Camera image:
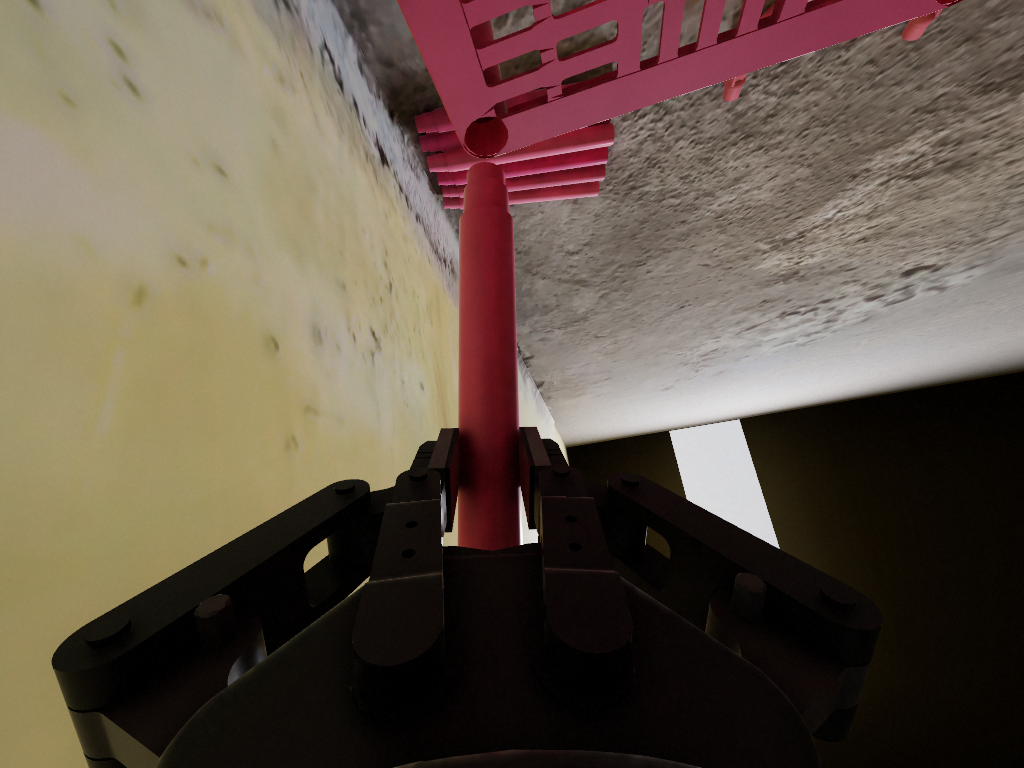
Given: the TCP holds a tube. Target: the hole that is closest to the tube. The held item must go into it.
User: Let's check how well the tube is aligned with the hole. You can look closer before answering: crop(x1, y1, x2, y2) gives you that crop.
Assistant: crop(320, 40, 590, 310)
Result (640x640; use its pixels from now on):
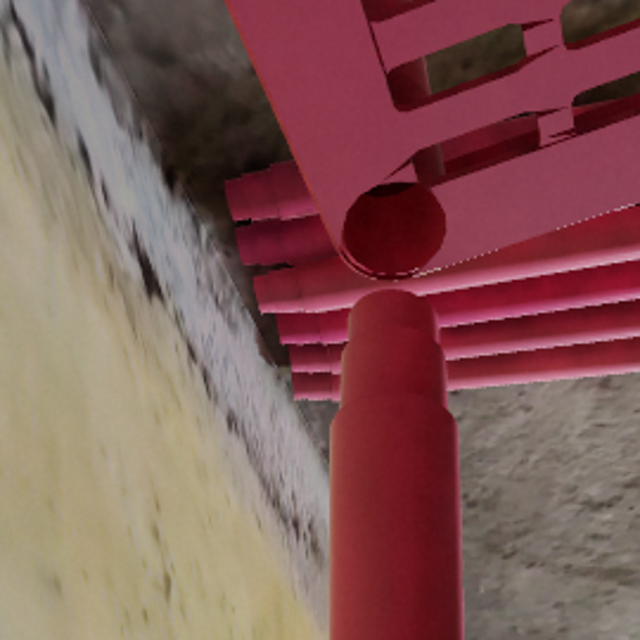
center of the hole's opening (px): [394, 229]
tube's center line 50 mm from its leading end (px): [396, 554]
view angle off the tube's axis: 50°
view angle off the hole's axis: 42°
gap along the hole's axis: 23.4 mm
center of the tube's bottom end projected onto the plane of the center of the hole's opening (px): [379, 232]
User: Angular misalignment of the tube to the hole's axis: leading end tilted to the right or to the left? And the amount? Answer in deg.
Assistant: right, 7°
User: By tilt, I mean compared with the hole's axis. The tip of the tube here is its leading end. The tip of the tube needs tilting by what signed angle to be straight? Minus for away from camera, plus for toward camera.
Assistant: -4°
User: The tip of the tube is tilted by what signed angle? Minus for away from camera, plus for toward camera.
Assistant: +4°
